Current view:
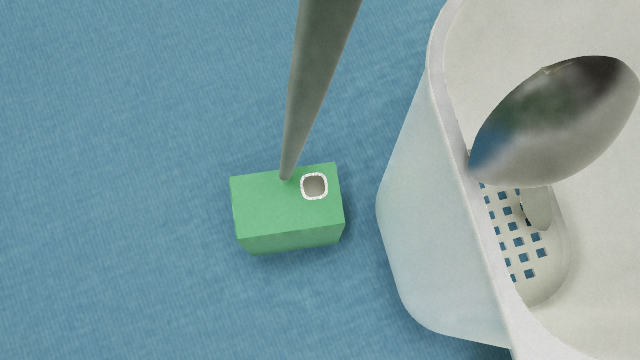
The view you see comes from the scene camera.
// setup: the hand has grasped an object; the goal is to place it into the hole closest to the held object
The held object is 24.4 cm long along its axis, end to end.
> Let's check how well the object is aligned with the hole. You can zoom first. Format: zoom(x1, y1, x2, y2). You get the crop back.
zoom(220, 110, 350, 240)
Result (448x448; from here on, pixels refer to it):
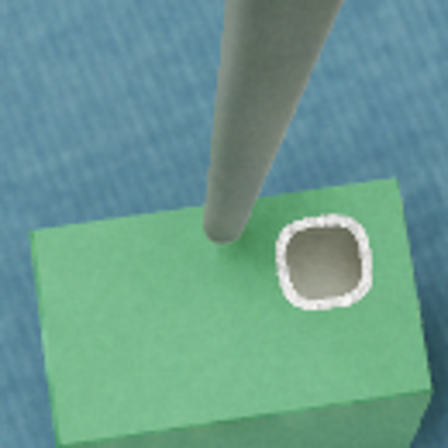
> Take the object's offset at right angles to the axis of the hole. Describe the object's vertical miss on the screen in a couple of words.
Too far up
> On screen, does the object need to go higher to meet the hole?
No
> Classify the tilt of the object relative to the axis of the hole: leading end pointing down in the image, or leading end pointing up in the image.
up
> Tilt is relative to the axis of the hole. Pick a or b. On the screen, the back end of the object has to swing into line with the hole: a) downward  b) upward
b
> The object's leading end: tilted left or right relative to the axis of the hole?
left
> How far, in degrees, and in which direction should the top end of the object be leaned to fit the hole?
5° to the left
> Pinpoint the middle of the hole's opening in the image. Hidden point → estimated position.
(324, 262)
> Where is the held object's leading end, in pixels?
(223, 225)
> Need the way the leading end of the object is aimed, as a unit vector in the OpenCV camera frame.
[-0.10, 0.16, 0.98]
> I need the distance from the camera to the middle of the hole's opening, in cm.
17.9 cm
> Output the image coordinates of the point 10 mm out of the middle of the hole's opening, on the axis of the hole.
(325, 237)
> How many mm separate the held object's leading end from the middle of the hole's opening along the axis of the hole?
Hard to tell when looking along the axis: about 0 to 15 mm. A side view would settle it.
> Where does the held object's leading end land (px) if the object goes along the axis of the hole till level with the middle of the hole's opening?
(225, 238)
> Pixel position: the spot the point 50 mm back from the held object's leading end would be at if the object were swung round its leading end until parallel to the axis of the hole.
(191, 41)
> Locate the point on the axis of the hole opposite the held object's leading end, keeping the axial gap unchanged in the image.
(324, 250)
